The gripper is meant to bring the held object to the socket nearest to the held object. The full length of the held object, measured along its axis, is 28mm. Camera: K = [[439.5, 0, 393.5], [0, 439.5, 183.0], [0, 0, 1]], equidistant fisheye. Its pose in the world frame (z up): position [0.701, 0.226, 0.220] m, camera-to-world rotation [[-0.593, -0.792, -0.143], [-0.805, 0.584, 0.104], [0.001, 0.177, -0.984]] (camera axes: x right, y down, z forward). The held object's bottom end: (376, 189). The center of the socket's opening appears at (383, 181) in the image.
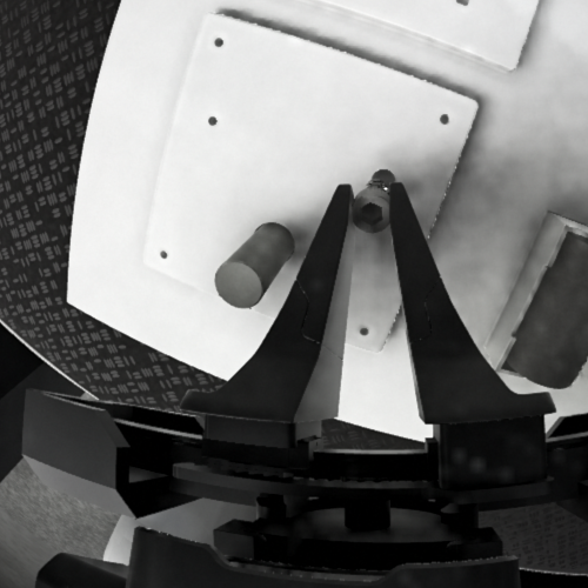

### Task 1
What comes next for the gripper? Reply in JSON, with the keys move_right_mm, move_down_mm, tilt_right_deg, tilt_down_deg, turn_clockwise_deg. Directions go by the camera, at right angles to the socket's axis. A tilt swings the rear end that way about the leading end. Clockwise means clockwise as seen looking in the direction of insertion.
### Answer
{"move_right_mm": 2.6, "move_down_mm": -2.8, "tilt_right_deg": 1, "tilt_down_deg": -5, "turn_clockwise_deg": 0}
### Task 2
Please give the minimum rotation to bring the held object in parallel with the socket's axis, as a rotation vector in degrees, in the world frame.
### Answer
[4, 3, 0]
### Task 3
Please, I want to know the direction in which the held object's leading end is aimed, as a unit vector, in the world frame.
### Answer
[0.06, -0.06, -1.00]
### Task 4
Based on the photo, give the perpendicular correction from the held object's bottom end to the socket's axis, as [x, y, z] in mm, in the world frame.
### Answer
[0.7, -3.8, 0.0]
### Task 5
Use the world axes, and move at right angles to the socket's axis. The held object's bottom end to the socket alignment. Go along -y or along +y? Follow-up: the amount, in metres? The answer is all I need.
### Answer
-y, 0.0038 m
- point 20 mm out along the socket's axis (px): (382, 192)
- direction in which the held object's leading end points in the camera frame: [0.02, -0.26, 0.97]
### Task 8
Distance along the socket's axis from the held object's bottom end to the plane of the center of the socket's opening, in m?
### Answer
Unclear from nearly end-on: about 0.0000 to 0.0060 m. A look from the side would settle it.
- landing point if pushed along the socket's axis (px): (376, 188)
